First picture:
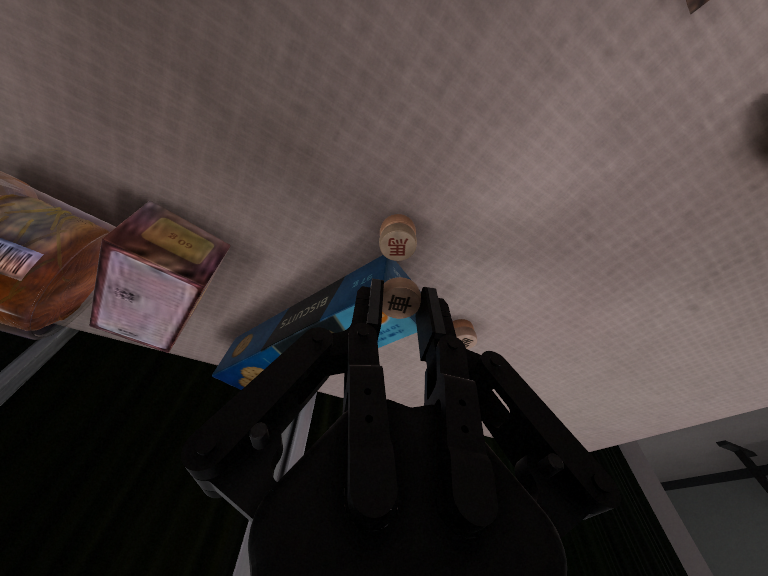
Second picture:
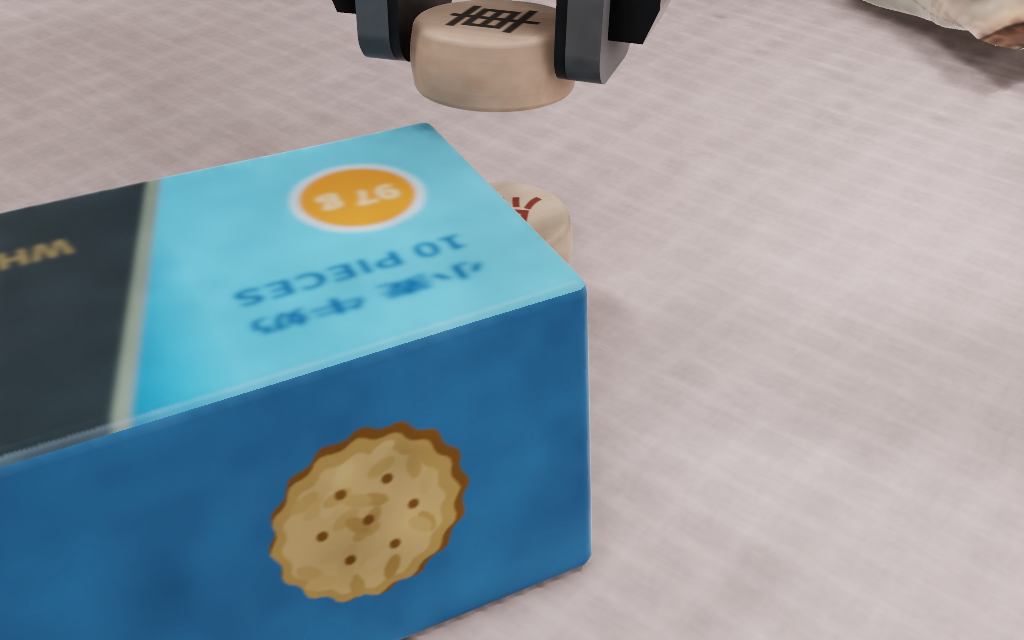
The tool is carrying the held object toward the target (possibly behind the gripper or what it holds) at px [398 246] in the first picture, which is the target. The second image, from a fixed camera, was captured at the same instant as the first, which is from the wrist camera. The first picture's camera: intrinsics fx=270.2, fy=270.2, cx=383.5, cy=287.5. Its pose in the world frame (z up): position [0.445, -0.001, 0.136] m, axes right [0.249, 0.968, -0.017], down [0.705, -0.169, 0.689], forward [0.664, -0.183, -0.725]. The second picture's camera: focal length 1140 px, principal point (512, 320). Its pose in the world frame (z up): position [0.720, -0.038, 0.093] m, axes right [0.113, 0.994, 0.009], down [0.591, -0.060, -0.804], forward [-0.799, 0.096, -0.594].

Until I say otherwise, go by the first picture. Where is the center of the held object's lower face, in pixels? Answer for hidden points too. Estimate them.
(399, 293)

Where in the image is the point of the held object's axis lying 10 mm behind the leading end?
(399, 303)

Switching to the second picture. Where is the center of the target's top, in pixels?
(501, 213)

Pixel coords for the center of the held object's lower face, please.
(494, 87)

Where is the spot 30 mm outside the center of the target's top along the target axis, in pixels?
(502, 54)

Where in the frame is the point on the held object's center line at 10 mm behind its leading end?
(494, 22)

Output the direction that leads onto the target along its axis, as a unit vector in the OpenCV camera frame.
[-0.01, 0.80, 0.59]

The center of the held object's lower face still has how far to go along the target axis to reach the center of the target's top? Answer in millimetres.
30.1 mm

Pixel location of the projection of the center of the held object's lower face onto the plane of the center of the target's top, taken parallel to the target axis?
(494, 253)

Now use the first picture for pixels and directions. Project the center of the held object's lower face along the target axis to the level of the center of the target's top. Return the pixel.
(398, 262)

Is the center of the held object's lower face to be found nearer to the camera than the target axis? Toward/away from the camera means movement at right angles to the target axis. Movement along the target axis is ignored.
no

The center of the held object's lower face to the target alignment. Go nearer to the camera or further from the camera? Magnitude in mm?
12.9 mm nearer

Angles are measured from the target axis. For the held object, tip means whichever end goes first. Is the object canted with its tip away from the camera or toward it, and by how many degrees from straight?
Tip away from the camera, 7°

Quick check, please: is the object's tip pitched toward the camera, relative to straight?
No
